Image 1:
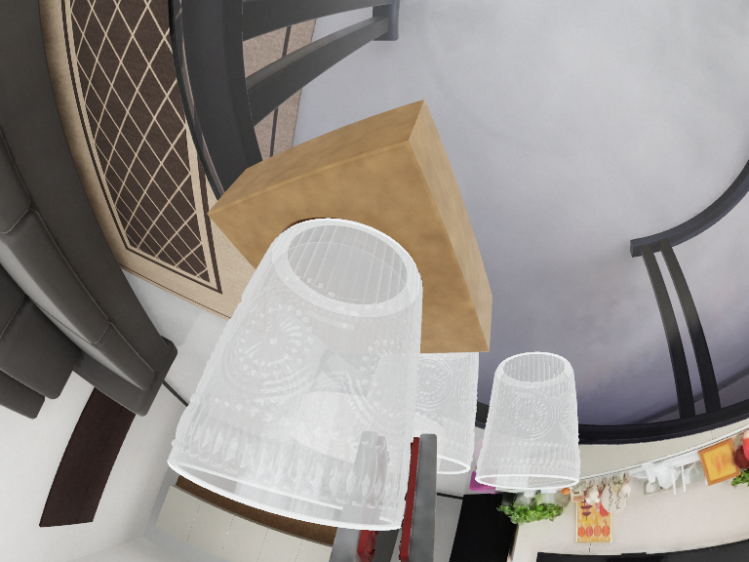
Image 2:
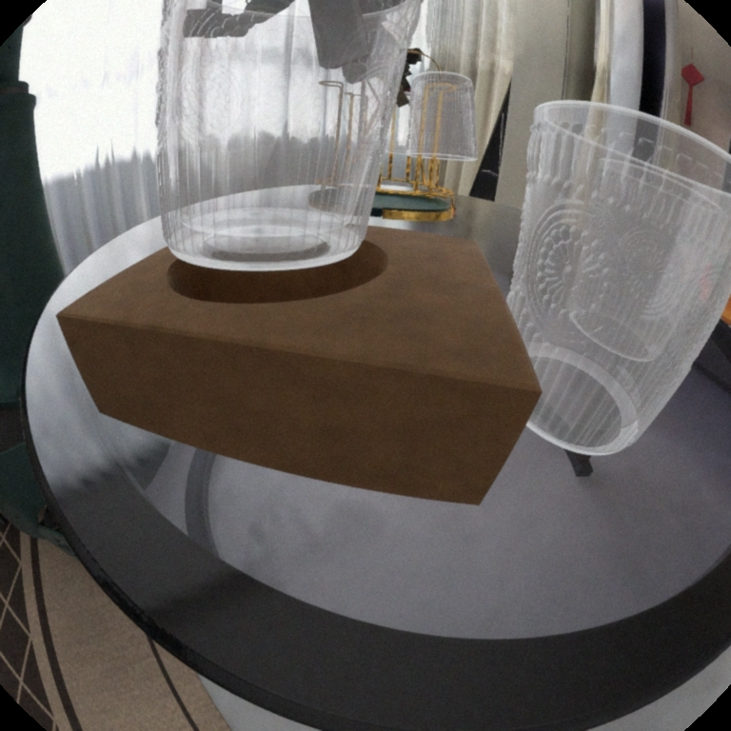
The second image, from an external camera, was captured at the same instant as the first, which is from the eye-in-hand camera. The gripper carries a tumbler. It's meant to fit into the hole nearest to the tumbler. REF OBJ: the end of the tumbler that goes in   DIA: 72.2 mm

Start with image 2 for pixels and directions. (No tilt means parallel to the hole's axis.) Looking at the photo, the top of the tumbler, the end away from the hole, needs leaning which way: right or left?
left
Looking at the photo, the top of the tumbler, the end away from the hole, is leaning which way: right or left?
right
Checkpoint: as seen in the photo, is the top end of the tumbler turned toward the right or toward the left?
right
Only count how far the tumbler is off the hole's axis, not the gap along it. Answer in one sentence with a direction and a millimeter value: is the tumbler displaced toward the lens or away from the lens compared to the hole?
It is displaced 8.0 mm away from the lens.
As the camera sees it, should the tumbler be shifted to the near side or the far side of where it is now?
the near side
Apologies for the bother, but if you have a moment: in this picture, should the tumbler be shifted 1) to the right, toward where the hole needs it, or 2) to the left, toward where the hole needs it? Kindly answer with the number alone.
1
